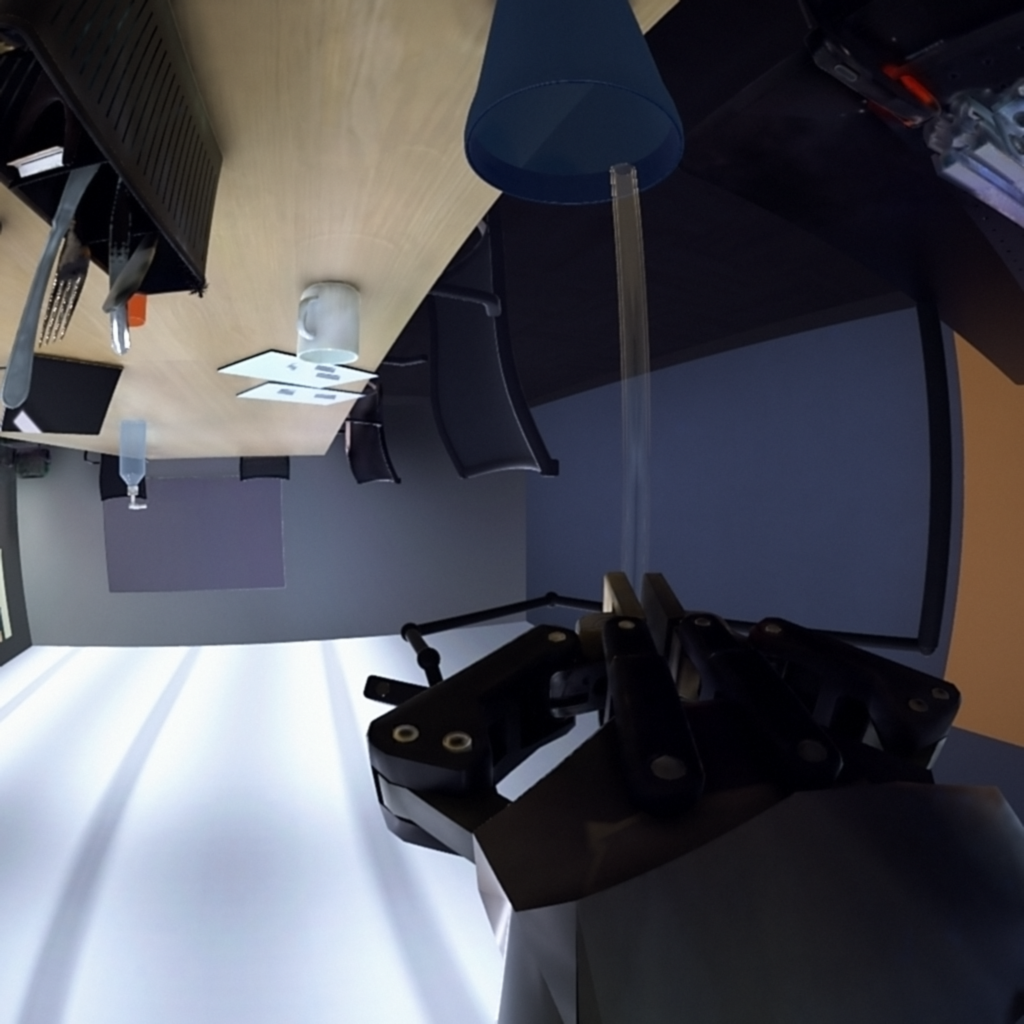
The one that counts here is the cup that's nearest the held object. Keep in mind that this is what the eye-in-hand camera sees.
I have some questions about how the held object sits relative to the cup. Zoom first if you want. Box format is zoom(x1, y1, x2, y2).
zoom(390, 0, 990, 600)
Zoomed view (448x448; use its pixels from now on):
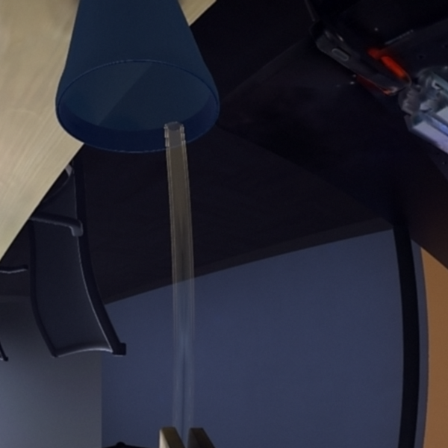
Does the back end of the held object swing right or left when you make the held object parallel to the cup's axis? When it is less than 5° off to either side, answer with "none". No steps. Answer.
none
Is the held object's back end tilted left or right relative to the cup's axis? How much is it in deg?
Left, 1°
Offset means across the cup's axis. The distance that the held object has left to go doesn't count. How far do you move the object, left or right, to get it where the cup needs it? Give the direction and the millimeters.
17.7 mm left
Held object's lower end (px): [173, 126]
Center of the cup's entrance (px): [137, 113]
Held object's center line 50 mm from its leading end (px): [180, 213]
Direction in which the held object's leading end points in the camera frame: [0.00, -1.00, -0.07]
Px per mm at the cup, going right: 1.9
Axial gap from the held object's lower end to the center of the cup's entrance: 10.8 mm
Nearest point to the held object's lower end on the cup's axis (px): [139, 129]
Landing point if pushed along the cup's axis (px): [172, 110]
